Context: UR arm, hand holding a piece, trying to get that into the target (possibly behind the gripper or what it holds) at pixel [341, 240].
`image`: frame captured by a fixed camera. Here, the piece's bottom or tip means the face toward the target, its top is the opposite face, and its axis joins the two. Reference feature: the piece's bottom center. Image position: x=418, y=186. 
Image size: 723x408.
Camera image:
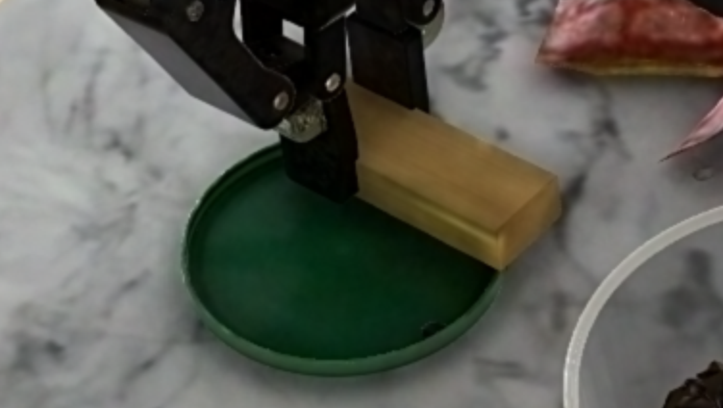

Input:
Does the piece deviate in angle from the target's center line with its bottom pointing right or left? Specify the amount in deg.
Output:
2 deg right

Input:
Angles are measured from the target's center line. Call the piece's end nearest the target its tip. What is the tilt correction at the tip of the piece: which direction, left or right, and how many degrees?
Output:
Left, 2°

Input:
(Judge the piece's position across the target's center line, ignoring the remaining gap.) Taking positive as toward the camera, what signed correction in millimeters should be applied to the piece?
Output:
+14 mm

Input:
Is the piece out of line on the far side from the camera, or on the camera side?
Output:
On the far side from the camera, 14 mm.

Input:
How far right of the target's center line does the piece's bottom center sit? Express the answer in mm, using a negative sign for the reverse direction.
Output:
22

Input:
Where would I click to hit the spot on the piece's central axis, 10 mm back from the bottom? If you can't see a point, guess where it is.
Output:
x=414, y=159

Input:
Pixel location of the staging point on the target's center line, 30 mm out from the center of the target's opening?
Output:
x=331, y=160

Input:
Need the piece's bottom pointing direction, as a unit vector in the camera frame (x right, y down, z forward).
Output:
[0.22, 0.70, 0.68]

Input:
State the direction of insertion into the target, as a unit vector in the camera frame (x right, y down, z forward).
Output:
[0.19, 0.68, 0.71]

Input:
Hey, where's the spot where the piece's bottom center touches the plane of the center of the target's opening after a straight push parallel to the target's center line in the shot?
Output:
x=419, y=194
